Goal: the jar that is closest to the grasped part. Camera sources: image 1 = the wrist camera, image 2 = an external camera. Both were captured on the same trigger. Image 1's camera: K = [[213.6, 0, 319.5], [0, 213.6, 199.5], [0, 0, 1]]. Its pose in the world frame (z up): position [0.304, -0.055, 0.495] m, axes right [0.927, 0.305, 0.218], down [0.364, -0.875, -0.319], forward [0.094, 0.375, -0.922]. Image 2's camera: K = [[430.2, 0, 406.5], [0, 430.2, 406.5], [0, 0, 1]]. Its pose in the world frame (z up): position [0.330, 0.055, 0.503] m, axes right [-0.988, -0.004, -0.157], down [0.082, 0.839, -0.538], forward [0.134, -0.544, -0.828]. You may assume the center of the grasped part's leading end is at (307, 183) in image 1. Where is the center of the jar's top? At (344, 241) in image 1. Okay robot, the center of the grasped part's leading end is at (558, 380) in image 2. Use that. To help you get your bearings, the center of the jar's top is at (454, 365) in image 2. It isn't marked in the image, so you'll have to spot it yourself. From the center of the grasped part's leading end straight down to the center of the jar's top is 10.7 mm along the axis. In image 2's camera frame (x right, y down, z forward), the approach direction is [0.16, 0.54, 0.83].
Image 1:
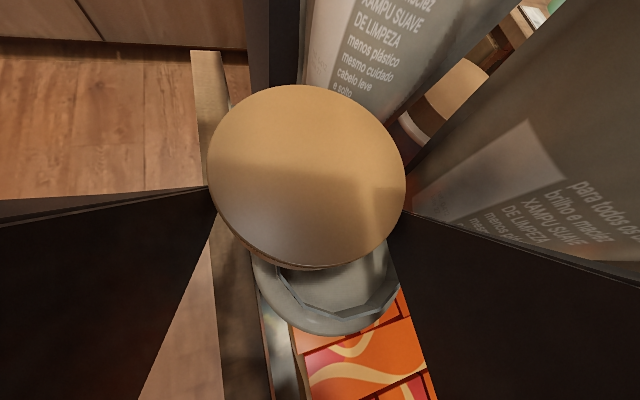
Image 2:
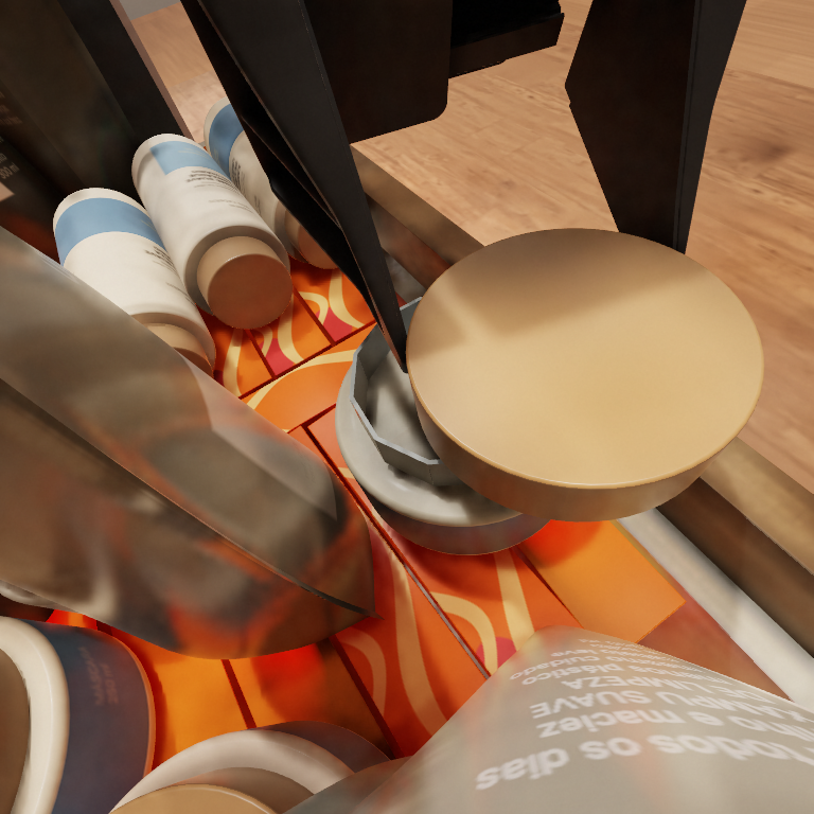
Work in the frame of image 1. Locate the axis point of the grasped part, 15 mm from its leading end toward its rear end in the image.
(314, 168)

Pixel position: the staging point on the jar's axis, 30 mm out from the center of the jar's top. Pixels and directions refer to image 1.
(371, 229)

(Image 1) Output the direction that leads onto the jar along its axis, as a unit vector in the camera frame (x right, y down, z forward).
[-0.22, 0.32, 0.92]

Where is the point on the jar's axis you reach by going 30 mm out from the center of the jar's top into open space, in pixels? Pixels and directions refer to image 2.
(446, 293)

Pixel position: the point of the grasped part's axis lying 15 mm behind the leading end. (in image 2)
(566, 343)

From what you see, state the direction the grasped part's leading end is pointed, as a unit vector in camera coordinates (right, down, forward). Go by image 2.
[0.16, 0.53, 0.83]

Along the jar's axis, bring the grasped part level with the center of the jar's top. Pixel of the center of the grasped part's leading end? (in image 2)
(553, 402)

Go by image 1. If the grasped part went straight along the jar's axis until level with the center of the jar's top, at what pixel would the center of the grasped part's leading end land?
(304, 191)

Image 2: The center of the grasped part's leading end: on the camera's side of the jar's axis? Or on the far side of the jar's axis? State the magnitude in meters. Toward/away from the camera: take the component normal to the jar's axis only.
camera's side, 0.0127 m
